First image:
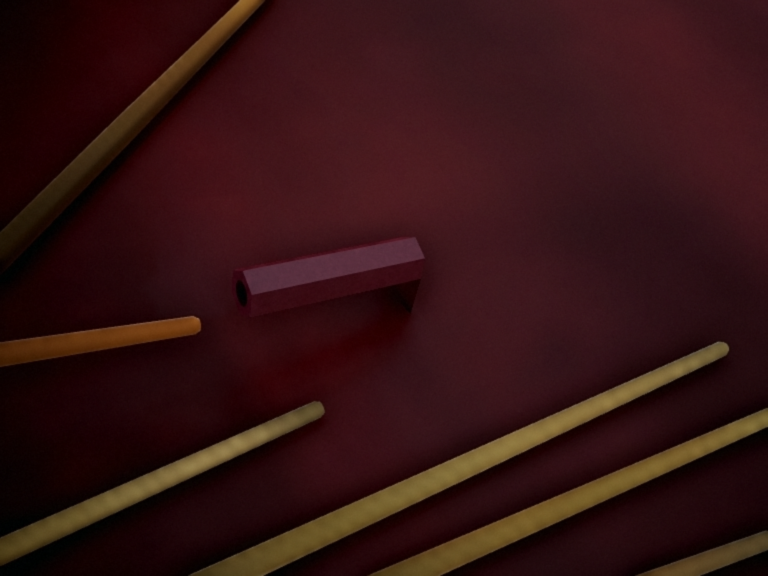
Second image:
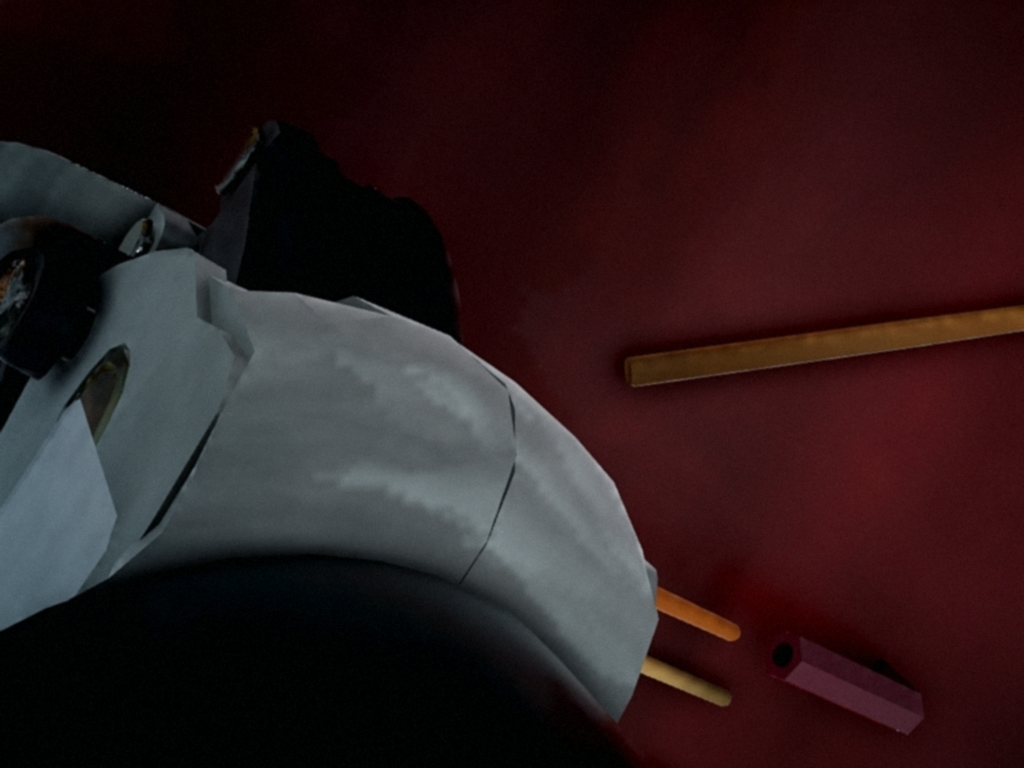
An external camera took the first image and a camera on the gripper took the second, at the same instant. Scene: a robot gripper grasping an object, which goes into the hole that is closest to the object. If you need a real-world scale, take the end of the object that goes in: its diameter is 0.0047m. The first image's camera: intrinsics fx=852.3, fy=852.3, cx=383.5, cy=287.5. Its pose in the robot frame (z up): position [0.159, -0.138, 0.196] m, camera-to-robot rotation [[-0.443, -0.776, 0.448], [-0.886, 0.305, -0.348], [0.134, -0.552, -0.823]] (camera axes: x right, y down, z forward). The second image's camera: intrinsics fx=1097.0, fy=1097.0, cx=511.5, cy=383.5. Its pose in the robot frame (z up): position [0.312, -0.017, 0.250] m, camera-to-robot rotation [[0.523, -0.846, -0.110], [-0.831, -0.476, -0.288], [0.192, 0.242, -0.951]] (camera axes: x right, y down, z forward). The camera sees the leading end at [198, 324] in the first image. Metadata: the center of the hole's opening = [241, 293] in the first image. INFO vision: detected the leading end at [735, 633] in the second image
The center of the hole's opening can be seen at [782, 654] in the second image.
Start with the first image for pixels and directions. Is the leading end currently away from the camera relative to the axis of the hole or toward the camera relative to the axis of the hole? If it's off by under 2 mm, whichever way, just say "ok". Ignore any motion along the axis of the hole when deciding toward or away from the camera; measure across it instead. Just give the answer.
Away

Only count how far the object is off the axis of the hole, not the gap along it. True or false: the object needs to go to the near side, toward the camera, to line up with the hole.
True

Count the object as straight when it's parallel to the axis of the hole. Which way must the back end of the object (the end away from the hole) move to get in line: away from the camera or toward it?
Away from the camera

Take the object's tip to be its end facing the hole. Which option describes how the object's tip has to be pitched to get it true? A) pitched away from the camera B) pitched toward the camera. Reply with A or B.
B
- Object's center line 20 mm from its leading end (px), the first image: [112, 337]
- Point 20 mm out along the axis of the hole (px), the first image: [157, 310]
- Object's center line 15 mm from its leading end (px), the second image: [695, 615]
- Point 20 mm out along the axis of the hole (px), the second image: [725, 628]
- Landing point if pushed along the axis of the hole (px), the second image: [763, 646]
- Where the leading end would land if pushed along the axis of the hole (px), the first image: [239, 315]

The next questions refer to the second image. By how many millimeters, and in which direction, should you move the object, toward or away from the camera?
7 mm toward the camera

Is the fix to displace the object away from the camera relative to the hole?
No
